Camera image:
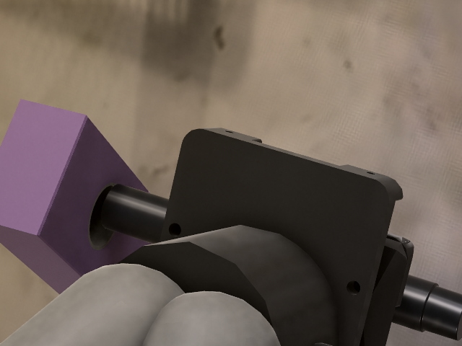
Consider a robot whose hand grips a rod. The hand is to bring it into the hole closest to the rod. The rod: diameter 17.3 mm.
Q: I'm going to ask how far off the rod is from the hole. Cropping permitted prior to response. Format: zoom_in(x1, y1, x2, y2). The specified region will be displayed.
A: zoom_in(40, 120, 190, 270)
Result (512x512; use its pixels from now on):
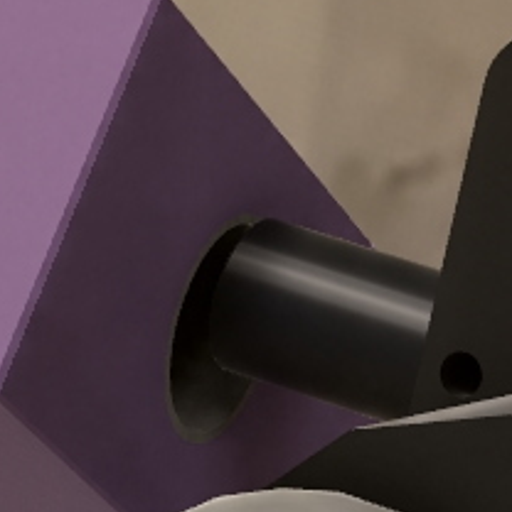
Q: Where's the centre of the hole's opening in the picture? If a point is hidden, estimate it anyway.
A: (223, 328)
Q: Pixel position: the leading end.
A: (250, 294)
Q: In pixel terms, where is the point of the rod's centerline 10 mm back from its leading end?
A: (330, 319)
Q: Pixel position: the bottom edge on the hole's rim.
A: (195, 433)
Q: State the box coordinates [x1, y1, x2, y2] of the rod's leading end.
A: [208, 217, 290, 370]
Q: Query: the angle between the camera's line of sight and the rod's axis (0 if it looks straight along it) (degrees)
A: 64
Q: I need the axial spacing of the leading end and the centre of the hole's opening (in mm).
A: 0.8
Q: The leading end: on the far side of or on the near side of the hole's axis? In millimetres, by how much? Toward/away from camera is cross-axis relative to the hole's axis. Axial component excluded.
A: 2.4 mm to the far side
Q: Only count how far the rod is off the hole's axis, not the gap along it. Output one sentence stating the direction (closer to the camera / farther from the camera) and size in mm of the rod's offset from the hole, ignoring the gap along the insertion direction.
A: The rod is 2.4 mm farther from the camera.
